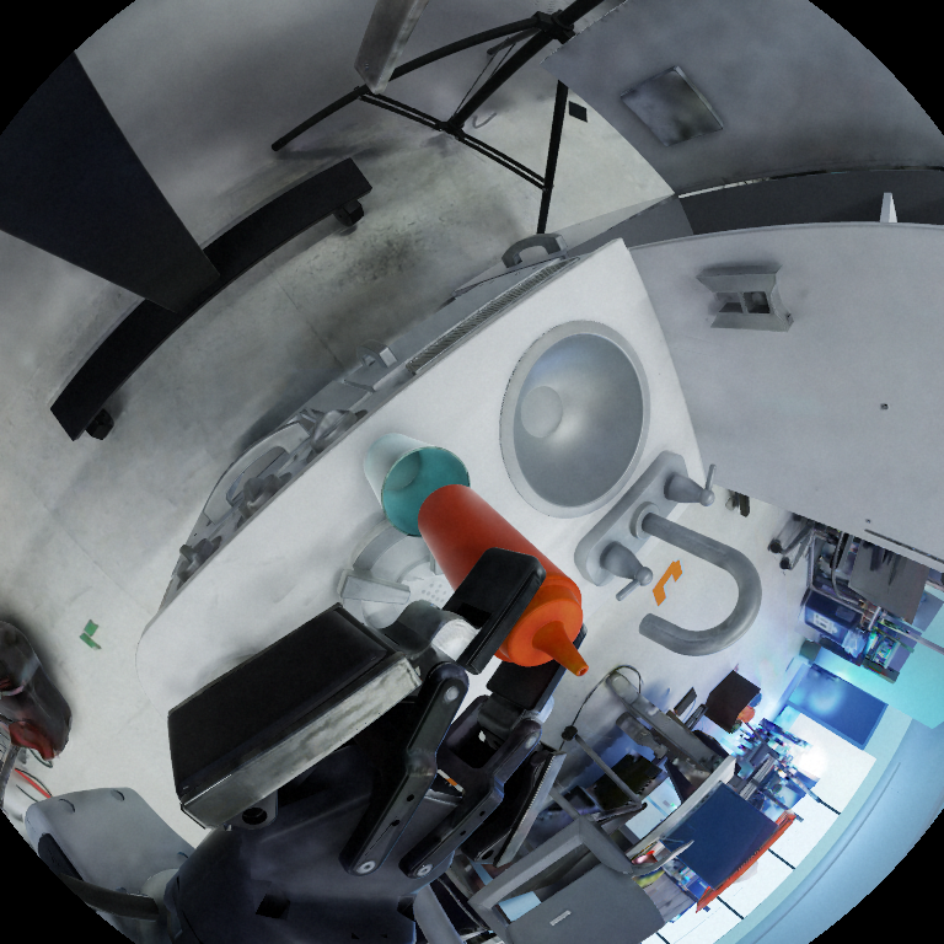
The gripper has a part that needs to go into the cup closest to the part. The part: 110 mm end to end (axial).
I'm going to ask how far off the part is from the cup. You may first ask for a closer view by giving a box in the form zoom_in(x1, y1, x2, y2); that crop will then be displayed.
zoom_in(320, 380, 690, 750)
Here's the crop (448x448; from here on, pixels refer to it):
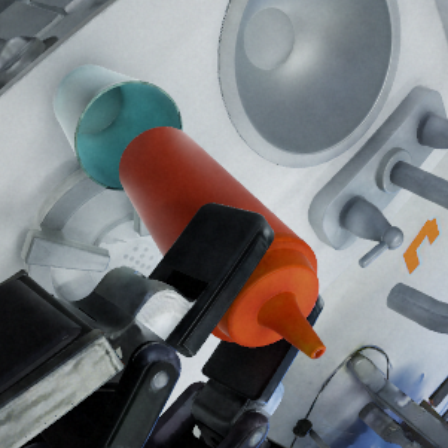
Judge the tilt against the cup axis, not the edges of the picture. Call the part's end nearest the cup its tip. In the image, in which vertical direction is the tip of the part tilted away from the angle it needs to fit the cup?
Up
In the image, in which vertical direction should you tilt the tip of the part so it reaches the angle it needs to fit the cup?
Down
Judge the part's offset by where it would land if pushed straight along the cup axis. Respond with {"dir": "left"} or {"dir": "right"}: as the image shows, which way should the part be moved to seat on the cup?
{"dir": "left"}
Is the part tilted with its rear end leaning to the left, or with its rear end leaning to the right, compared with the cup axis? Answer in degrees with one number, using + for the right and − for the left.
-4
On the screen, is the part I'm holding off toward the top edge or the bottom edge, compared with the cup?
bottom
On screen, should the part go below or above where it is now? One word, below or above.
above
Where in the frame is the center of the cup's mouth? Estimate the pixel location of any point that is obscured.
(131,137)
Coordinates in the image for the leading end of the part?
(159,165)
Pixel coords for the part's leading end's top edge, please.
(159,125)
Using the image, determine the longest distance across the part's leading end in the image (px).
84
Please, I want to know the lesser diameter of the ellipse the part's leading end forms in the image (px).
72
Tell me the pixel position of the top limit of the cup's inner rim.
(129,83)
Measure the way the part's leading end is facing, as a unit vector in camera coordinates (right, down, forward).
[-0.37, -0.31, 0.88]
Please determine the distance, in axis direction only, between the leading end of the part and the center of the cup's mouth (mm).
9
